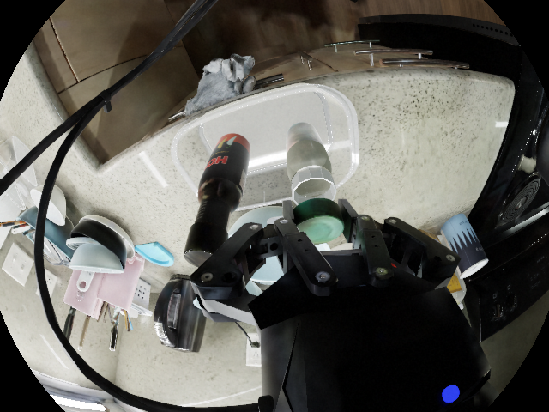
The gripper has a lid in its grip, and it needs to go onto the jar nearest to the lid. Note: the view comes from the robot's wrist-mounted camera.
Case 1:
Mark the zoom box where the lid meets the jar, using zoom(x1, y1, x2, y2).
zoom(270, 150, 370, 250)
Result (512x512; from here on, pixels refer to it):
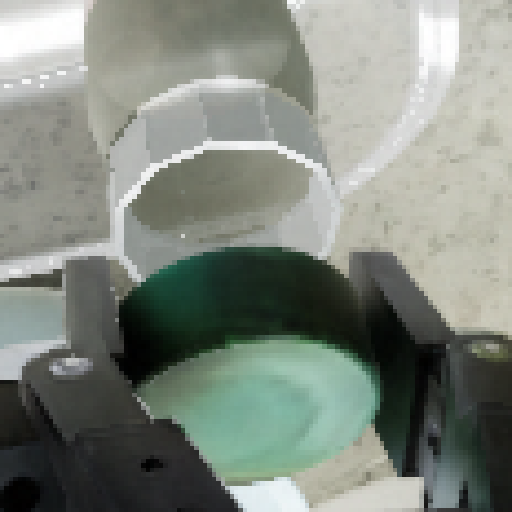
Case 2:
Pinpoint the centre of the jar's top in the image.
[227, 229]
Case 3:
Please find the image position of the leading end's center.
[233, 331]
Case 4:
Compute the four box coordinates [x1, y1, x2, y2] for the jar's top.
[113, 140, 340, 306]
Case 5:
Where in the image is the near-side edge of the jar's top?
[211, 140]
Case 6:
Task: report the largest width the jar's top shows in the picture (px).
231
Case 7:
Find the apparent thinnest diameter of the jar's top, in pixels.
164
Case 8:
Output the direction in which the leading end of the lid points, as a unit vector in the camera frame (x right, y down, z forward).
[0.00, -0.75, 0.66]
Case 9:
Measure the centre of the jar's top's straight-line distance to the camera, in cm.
16.4 cm
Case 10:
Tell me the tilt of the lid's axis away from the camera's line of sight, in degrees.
52
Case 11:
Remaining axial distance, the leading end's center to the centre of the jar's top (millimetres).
9 mm
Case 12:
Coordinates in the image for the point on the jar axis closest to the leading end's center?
[235, 272]
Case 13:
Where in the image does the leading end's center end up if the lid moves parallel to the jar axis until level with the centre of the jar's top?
[225, 288]
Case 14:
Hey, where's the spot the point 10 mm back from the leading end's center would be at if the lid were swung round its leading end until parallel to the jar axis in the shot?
[241, 380]
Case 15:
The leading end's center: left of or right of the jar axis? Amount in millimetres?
2 mm left
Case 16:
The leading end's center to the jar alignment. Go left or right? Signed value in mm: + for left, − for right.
-2
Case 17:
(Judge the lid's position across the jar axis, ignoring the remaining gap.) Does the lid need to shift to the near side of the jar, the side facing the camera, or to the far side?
near
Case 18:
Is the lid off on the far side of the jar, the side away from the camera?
Yes
